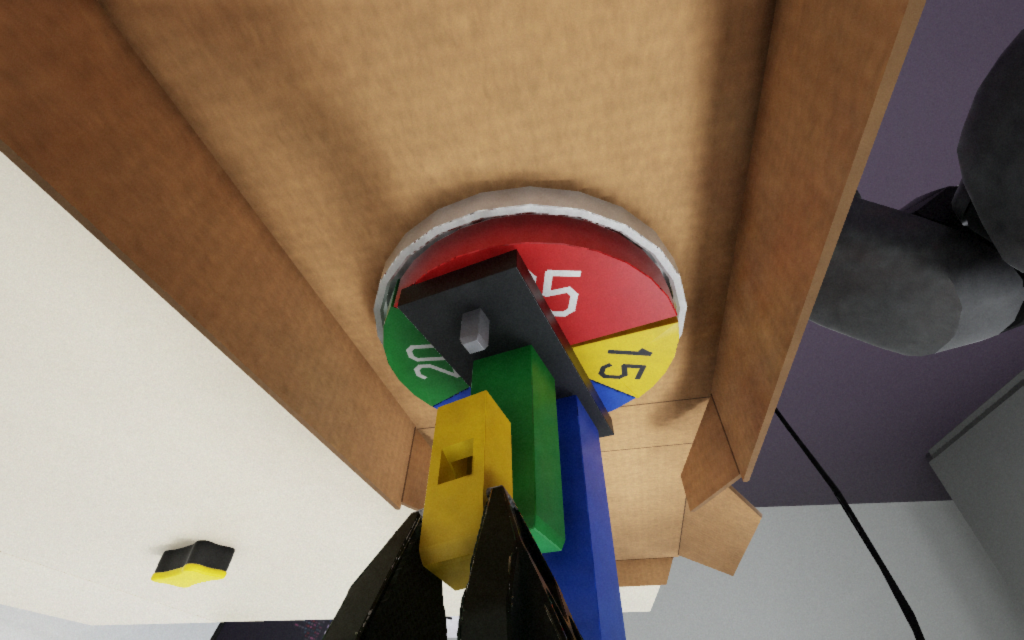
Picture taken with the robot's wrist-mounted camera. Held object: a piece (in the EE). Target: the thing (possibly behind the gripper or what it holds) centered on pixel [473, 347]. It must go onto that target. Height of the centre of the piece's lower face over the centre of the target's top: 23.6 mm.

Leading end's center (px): (474, 414)
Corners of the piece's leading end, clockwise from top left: (437, 406), (486, 389), (511, 422), (464, 438)
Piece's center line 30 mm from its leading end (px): (469, 527)
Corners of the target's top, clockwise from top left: (460, 344), (477, 339), (486, 350), (469, 355)
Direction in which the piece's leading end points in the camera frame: [-0.02, -0.61, 0.80]
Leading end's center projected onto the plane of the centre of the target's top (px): (479, 344)
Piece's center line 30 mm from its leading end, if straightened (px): (466, 538)

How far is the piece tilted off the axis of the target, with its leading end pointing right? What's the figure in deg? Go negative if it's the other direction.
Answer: -1

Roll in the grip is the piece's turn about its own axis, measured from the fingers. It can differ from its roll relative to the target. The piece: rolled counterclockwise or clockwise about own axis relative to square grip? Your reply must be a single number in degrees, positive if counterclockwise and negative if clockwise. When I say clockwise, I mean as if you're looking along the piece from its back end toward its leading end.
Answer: 2

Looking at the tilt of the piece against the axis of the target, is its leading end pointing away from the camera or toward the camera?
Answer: Away

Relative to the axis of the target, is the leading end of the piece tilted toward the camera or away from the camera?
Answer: Away

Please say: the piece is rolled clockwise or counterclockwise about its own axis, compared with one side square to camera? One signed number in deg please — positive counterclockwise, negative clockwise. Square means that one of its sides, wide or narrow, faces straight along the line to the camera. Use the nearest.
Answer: 30

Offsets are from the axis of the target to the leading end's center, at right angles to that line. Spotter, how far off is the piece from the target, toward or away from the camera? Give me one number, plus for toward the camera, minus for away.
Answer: +1.8 mm
